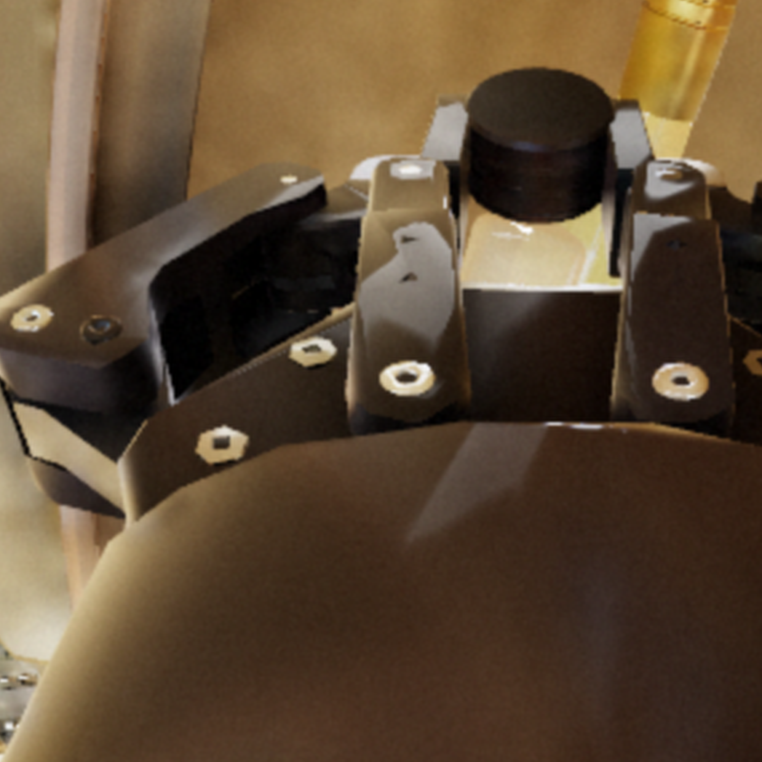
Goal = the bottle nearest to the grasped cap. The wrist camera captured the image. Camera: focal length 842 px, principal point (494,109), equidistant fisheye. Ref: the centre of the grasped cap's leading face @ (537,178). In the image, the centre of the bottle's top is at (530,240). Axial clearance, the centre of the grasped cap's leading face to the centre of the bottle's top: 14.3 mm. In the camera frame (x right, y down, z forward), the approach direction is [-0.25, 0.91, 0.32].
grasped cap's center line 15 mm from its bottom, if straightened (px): (557,111)
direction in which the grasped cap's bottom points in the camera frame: [0.00, 0.84, 0.54]
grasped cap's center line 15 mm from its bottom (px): (539,116)
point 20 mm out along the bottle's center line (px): (556,155)
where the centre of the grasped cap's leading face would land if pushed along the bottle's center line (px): (519,237)

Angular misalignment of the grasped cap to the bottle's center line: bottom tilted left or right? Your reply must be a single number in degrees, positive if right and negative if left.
12

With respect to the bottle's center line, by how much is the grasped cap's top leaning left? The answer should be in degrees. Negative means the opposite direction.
12

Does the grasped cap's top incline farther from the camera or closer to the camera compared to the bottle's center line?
closer
